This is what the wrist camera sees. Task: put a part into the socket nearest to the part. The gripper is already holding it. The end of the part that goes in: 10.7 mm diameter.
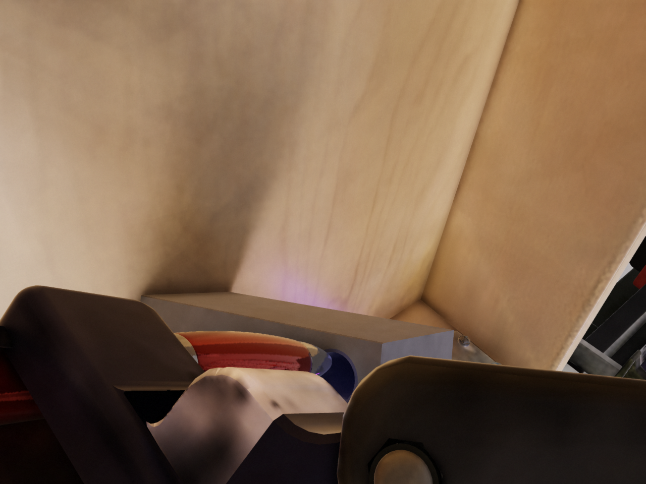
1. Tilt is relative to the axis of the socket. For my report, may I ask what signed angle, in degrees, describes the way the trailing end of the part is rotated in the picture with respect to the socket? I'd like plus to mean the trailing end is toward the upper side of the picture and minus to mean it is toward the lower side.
+4°
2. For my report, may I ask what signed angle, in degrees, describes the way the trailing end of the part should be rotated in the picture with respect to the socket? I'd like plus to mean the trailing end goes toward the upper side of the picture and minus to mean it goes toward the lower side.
-4°
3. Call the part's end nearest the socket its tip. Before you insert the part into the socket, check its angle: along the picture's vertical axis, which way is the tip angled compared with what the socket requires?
Down
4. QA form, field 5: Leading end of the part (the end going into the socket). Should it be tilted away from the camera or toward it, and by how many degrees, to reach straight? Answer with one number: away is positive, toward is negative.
-8°
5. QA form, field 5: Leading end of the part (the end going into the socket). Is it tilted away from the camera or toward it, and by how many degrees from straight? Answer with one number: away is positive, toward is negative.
8°
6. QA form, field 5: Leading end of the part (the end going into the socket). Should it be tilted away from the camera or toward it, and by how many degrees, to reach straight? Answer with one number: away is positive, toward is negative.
-8°
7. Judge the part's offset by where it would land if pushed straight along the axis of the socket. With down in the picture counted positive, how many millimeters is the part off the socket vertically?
-4.1 mm
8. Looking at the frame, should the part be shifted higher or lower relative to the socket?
Lower
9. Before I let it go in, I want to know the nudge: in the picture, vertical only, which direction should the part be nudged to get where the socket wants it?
Down
